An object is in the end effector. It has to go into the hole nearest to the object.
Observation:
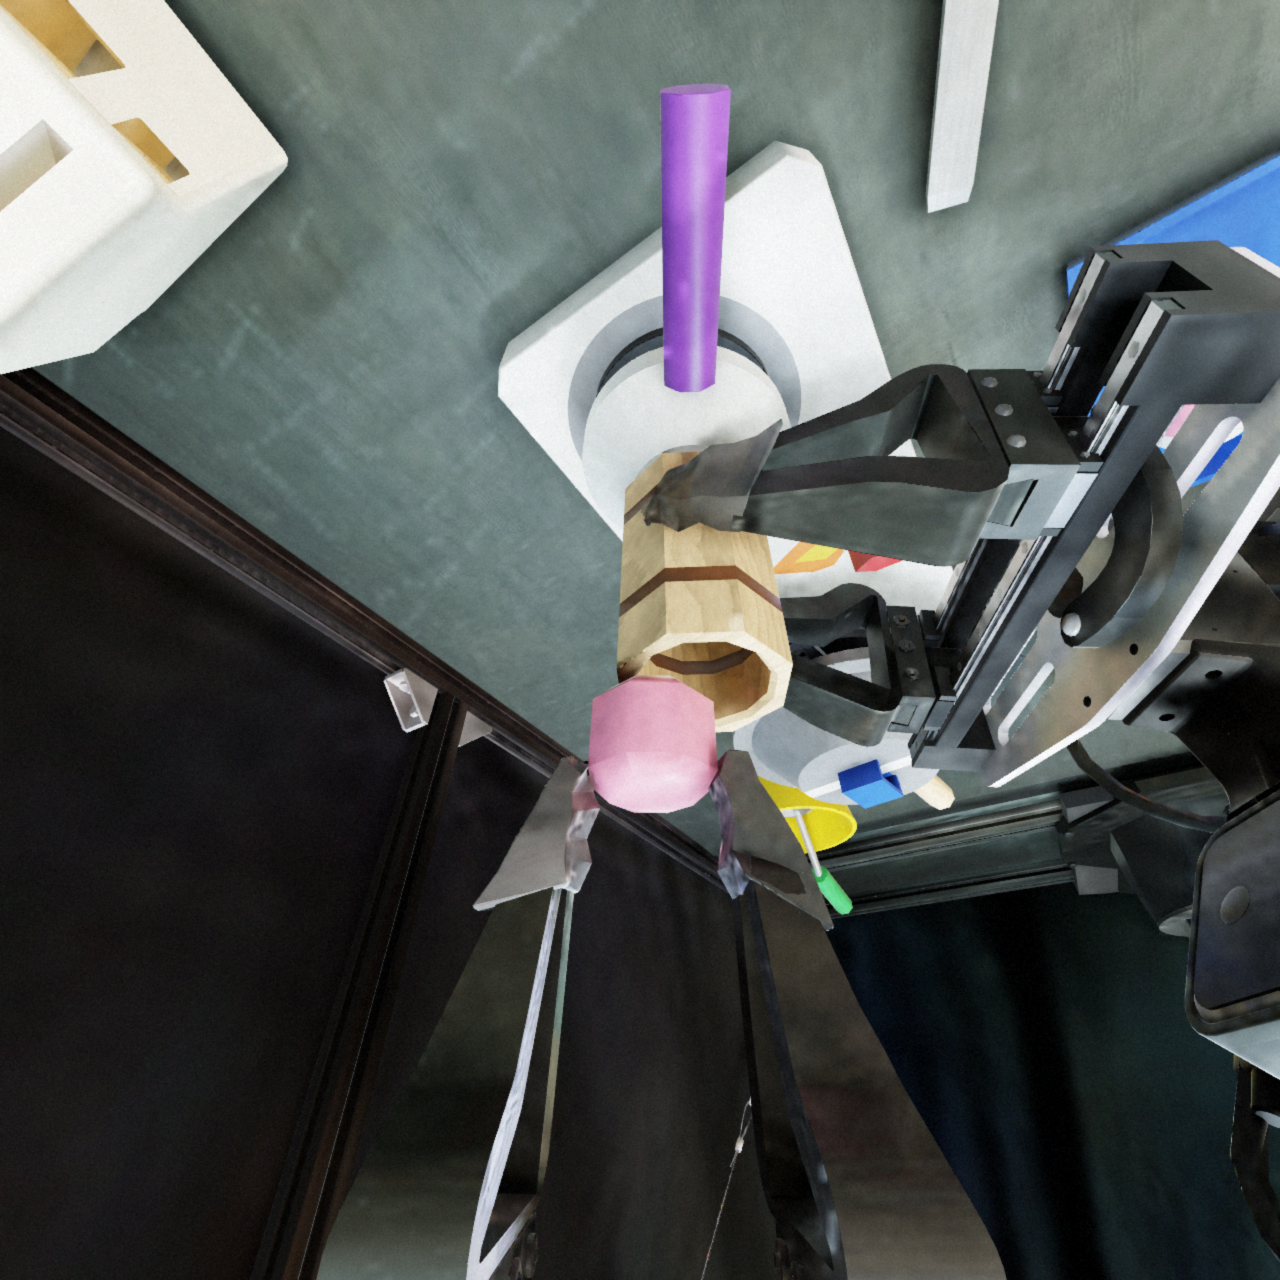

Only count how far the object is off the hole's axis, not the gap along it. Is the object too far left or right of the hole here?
left
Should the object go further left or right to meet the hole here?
right
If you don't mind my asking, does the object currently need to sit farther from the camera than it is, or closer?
farther
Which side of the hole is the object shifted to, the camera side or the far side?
The camera side, 6.9 mm.
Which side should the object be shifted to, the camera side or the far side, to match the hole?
The far side, 6.9 mm.
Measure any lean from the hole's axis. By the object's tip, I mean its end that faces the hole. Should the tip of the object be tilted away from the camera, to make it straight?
Yes
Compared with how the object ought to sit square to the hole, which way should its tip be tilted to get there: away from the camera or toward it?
Away from the camera
